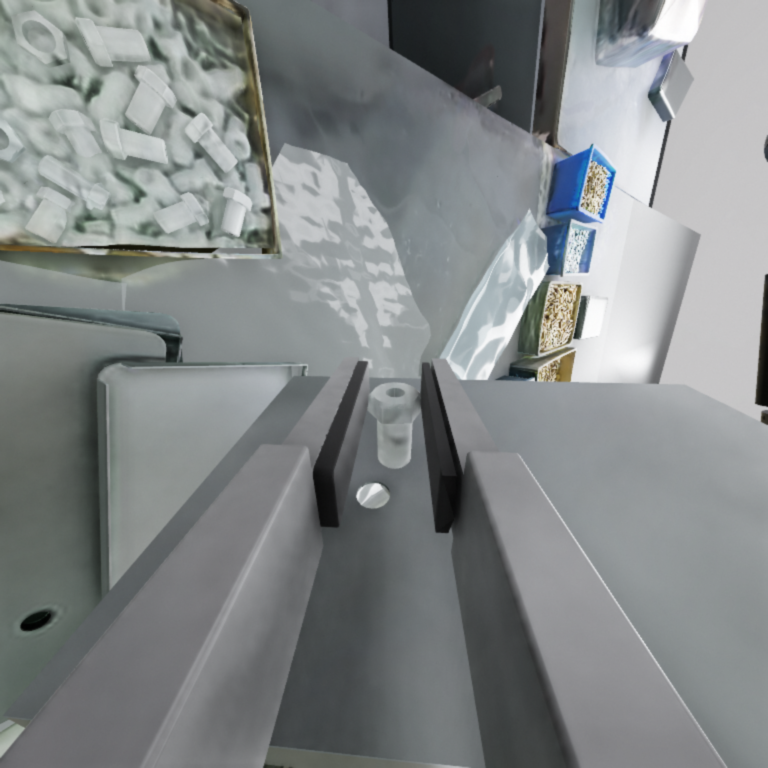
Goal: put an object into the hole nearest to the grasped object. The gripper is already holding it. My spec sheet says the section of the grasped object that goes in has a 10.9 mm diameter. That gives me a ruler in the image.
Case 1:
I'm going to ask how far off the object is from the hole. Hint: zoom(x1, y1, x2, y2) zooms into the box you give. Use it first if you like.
zoom(290, 360, 500, 570)
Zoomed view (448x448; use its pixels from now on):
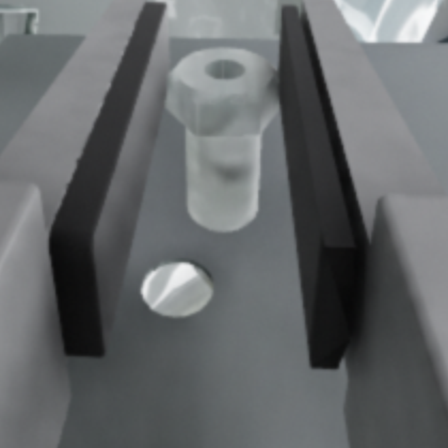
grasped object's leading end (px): (222, 209)
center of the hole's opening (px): (177, 286)
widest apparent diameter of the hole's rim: 72 px
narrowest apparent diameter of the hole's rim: 58 px
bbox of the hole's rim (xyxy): [141, 259, 213, 317]
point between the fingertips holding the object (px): (223, 42)
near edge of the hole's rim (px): (176, 317)
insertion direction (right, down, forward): [0.01, 0.89, 0.45]
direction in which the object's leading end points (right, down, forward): [0.00, 0.89, 0.45]
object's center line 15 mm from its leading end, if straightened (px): (223, 129)
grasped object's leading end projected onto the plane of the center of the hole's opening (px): (221, 262)
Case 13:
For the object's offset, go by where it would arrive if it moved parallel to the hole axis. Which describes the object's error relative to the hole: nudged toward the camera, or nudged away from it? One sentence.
It's nudged away from the camera.
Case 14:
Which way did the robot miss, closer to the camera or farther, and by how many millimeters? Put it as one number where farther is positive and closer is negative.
+4.9 mm
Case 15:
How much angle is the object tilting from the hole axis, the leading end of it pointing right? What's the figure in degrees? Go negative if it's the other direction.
0
